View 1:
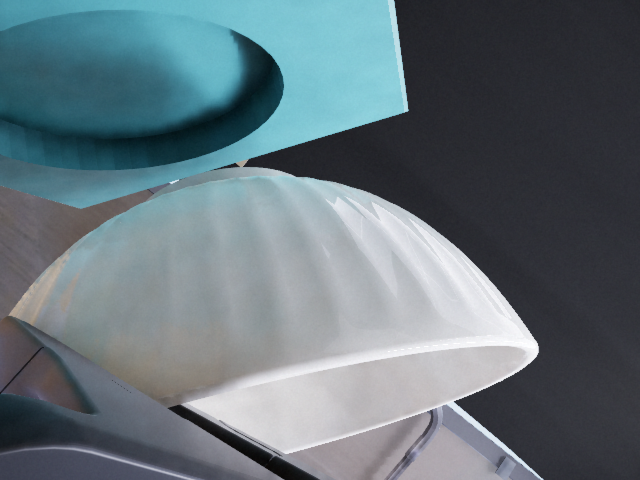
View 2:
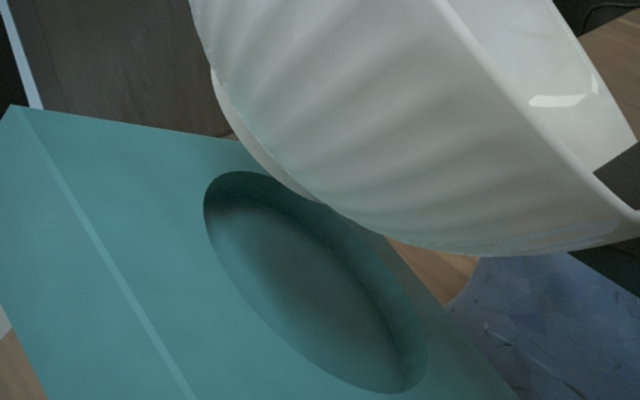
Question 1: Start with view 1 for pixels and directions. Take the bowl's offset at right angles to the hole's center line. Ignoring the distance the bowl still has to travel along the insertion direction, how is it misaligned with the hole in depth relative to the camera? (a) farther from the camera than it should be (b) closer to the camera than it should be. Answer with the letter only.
a
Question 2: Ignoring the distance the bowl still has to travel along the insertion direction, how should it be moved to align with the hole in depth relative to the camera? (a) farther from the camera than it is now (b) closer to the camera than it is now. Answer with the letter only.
b
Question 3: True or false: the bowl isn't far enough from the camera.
False
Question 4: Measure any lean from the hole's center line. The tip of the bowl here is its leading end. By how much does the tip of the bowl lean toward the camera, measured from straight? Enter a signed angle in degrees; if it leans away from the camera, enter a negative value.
-14.9°
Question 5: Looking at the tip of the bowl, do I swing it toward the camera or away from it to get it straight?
Toward
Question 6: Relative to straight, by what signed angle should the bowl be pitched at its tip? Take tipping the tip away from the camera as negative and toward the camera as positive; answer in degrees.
+14.9°
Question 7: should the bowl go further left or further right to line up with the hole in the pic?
further left
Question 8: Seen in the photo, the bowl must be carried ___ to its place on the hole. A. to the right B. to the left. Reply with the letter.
B
